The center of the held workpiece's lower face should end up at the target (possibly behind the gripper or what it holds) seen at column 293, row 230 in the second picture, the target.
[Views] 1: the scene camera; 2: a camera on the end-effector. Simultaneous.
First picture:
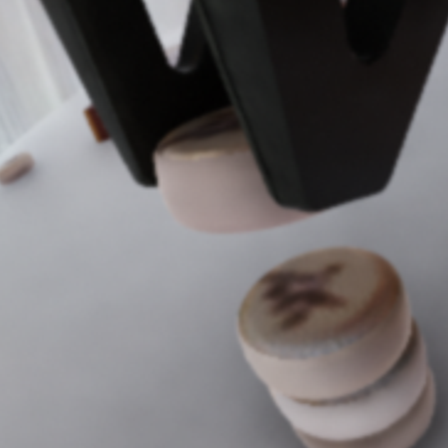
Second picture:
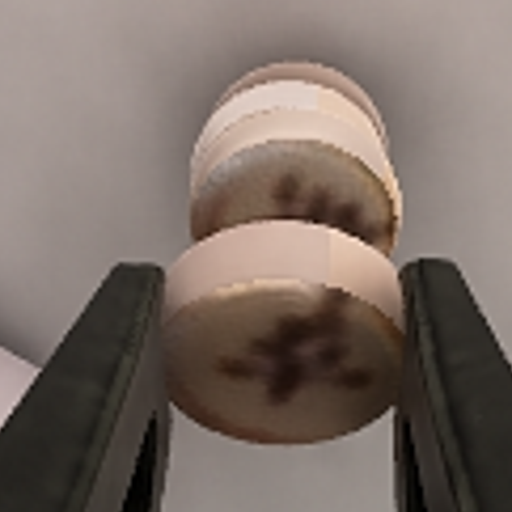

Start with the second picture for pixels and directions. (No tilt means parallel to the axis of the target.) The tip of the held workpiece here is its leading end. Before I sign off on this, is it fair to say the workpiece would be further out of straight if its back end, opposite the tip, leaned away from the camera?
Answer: Yes

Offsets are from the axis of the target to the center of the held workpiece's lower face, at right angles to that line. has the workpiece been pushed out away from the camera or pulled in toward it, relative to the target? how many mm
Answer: pulled in toward the camera, 1.5 mm

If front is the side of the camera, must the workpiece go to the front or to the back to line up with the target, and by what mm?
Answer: To the back, 1.5 mm.

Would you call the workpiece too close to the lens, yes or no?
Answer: Yes
